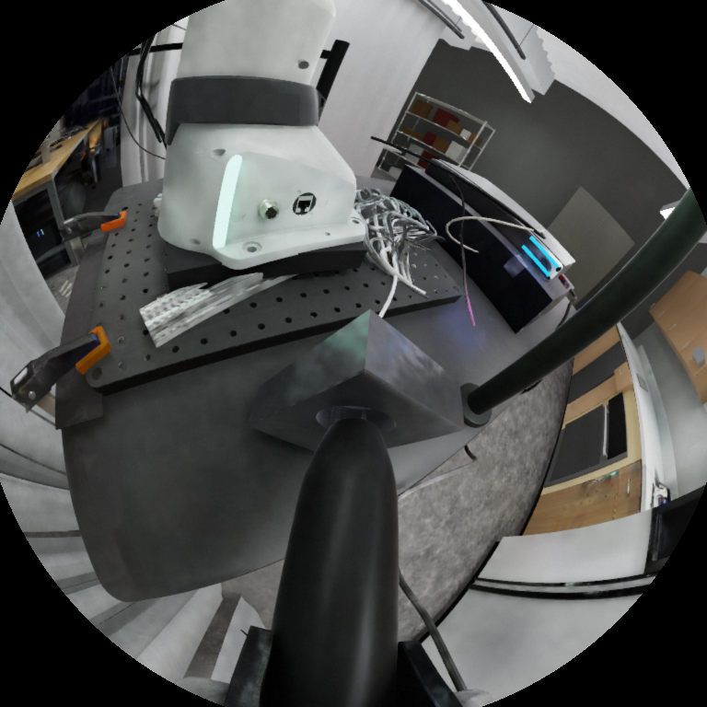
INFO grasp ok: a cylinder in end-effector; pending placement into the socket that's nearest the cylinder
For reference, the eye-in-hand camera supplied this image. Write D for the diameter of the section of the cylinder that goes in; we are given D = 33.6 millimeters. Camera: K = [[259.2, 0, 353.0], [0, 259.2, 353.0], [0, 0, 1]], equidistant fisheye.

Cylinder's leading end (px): [354, 432]
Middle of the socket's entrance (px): [355, 423]
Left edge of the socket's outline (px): [316, 418]
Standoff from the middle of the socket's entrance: 5 mm
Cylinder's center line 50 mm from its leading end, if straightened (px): [342, 536]
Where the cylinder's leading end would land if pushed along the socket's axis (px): [355, 423]

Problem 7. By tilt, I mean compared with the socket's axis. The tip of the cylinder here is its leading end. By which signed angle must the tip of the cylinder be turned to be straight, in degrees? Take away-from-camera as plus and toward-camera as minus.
-20.6°

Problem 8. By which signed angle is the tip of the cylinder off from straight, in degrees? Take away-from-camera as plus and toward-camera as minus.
+20.6°

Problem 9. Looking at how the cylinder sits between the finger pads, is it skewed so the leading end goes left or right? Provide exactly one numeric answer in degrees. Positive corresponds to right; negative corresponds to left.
-0.6
